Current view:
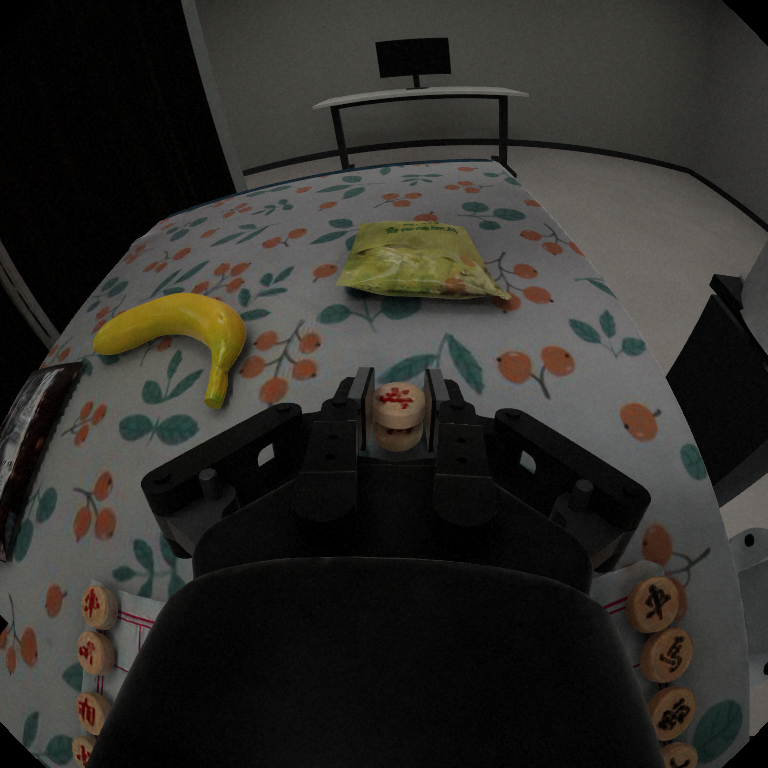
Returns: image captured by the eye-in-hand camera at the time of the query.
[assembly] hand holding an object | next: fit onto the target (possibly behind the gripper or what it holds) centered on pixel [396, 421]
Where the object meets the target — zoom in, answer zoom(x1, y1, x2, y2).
zoom(360, 380, 460, 480)
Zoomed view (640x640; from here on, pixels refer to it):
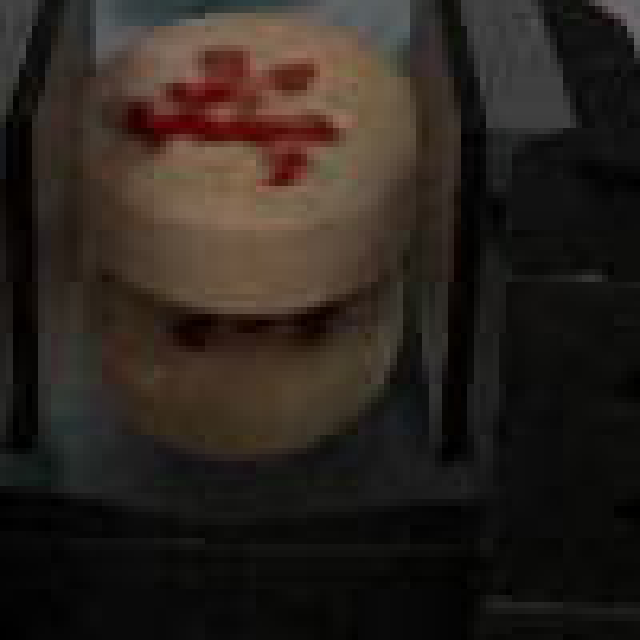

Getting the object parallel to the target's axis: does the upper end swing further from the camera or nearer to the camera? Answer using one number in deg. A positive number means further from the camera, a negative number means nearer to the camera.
-15

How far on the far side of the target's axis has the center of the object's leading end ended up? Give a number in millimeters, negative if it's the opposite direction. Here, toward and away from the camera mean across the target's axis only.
-2.3

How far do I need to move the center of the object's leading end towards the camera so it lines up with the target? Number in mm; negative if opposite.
-2.3

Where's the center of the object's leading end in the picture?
[247, 211]

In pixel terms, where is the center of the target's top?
[236, 264]

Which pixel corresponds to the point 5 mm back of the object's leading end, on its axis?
[248, 156]

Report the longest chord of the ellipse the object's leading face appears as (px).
344

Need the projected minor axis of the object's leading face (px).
216

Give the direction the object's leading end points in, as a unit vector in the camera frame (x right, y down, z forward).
[0.01, 0.83, 0.56]

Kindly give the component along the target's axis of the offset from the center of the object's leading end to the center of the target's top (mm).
10.0

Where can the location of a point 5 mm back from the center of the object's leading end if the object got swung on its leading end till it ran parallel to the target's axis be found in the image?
[241, 170]

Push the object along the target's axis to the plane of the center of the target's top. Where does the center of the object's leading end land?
[259, 286]
